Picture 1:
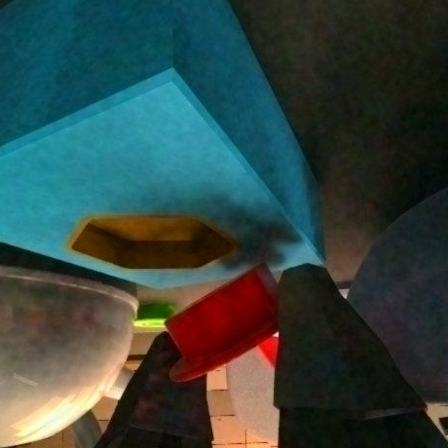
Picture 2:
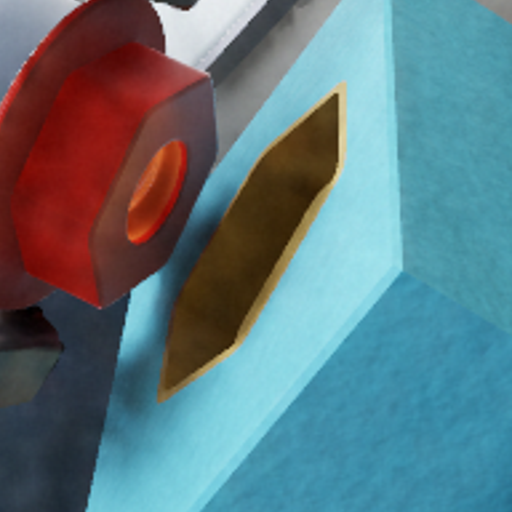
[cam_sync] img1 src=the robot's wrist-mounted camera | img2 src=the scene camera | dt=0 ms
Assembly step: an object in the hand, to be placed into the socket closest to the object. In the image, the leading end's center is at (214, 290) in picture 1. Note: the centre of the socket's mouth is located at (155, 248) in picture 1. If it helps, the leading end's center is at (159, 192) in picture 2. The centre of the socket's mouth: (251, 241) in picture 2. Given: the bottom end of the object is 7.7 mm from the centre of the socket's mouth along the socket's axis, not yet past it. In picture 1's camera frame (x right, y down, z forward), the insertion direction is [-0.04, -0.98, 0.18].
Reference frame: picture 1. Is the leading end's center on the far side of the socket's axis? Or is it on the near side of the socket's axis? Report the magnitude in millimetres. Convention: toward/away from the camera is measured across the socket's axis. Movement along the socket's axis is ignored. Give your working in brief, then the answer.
Picture 1: leading end at (214, 290), socket at (155, 248)
Picture 2: leading end at (159, 192), socket at (251, 241)
Let g be the gap along the axis, d the offset away from picture 1's camera, and s the offset to the right in picture 1
s ≈ 12.6 mm
In picture 1 it looks 9.0 mm out along the axis: 0.94 g + 0.33 d - 0.03 s = 9.0
In picture 2 it looks 0.6 mm across the axis (down is positive): -0.88 d + 0.48 s = 0.6
Solving: g = 7.8 mm, d = 6.2 mm
Answer: Far side, 6.2 mm
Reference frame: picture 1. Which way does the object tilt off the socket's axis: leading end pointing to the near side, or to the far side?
Near side
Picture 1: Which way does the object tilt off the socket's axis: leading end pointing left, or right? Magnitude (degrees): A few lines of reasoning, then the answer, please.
Leading end at (214, 290)
10 mm back along its center line: (237, 328)
If it were straight, that would be at (215, 334)
The difference has a component of 22.4 px right
At about 4.41 px/mm, that's 22.4 / 4.41 = 5.1 mm
Its tail end leans asin(5.1 / 10) = 31° that way, so its leading end points left
Answer: Left, 31°
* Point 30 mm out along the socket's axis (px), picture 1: (154, 396)
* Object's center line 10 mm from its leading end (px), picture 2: (80, 156)
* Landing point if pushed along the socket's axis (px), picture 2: (220, 229)
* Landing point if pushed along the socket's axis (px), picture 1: (213, 258)
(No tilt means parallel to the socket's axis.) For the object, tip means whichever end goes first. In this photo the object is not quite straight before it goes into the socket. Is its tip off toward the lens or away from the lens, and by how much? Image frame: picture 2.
Toward the lens, 32°
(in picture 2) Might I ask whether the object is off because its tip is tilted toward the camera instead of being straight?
Yes
